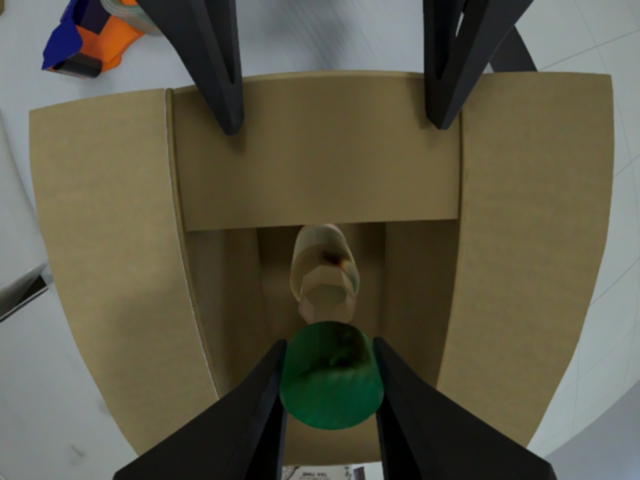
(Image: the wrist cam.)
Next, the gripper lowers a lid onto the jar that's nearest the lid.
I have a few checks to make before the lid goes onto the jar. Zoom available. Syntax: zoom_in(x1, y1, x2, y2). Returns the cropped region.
zoom_in(240, 250, 430, 440)
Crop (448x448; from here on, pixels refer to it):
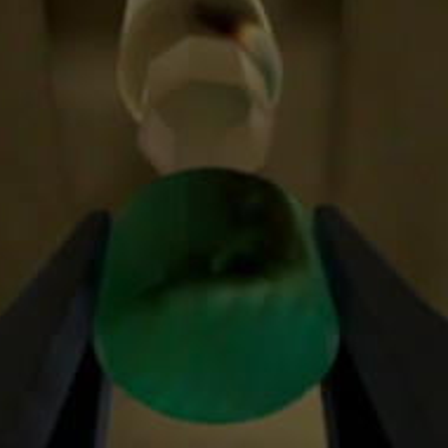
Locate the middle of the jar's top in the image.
(206, 134)
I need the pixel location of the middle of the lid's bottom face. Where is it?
(211, 254)
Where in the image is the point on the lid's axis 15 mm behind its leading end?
(213, 316)
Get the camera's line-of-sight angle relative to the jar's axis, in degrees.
29
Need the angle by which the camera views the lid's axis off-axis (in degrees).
35
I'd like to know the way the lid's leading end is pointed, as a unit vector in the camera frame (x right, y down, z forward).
[0.02, -0.23, 0.97]
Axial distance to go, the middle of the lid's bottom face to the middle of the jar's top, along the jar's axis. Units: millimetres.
33.0 mm
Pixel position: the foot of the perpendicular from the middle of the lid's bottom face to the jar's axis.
(213, 238)
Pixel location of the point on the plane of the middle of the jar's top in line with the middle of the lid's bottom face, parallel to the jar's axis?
(205, 148)
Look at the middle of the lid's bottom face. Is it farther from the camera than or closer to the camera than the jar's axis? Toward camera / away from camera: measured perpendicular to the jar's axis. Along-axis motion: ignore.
farther
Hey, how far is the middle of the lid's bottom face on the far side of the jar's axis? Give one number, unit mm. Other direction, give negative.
3.2
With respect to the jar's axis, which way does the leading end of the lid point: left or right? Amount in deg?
1 degree right
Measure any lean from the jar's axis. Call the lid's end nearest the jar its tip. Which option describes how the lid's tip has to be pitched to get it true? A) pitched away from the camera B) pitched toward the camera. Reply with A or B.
B
